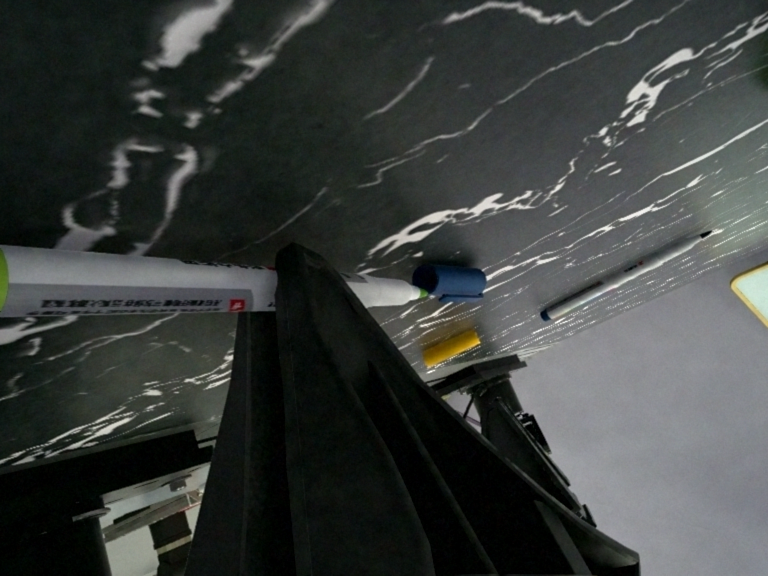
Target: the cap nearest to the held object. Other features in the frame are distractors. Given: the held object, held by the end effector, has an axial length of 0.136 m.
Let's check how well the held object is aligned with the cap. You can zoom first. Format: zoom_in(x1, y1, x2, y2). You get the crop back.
zoom_in(360, 250, 460, 350)
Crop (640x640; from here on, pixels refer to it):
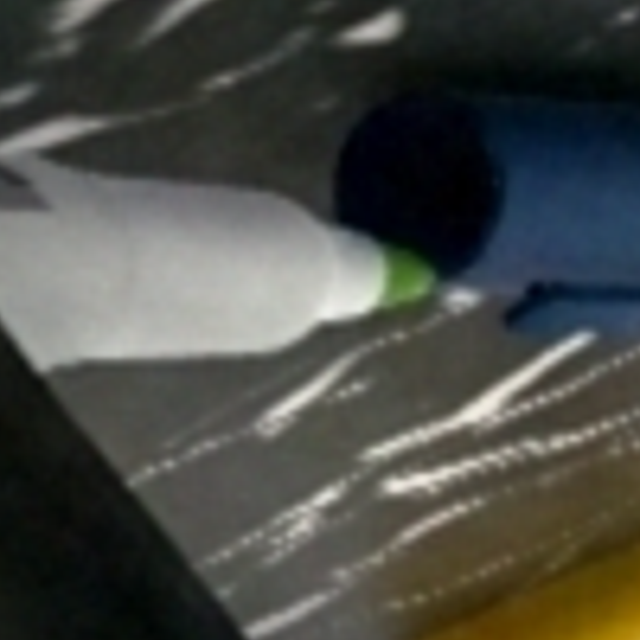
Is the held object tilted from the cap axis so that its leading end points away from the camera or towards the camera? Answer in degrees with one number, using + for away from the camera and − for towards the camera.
0
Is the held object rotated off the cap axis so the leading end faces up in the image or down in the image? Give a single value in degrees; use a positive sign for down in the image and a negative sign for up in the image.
0
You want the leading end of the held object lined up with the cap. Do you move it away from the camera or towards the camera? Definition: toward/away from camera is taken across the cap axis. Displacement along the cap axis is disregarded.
away
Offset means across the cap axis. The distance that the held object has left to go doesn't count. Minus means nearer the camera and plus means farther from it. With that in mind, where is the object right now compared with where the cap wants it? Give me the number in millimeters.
-2.0 mm
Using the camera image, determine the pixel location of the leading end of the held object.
(425, 276)
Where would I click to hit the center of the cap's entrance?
(417, 189)
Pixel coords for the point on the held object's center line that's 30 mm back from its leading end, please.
(107, 268)
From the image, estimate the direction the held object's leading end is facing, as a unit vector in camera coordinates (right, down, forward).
[0.55, 0.02, 0.83]
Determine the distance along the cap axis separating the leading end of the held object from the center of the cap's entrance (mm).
2.2 mm
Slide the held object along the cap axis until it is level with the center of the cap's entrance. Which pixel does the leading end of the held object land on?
(445, 276)
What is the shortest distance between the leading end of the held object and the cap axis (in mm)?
5.1 mm
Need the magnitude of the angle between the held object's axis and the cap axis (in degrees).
0°
